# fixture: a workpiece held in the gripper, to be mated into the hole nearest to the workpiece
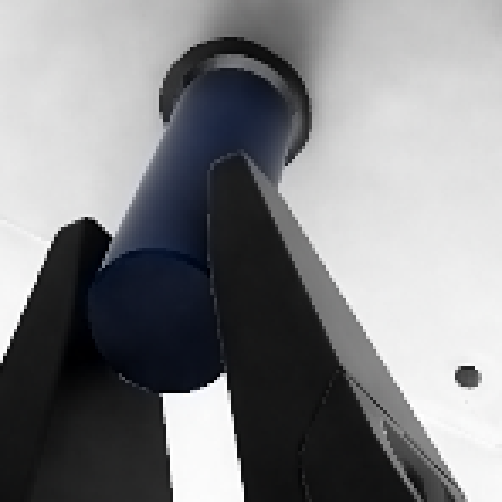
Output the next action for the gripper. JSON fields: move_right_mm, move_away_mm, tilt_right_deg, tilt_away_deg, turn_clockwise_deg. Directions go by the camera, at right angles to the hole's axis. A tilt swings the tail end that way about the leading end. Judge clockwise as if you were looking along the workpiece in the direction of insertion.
{"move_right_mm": -0.3, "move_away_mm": -0.2, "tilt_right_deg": 2, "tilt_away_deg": 5, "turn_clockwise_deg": 0}
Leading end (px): (234, 121)
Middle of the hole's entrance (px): (235, 110)
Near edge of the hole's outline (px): (250, 57)
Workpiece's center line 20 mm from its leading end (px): (209, 189)
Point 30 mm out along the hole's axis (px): (199, 237)
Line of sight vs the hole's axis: 30°
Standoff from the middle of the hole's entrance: 2.5 mm
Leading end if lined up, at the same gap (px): (232, 119)
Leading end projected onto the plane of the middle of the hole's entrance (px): (236, 112)
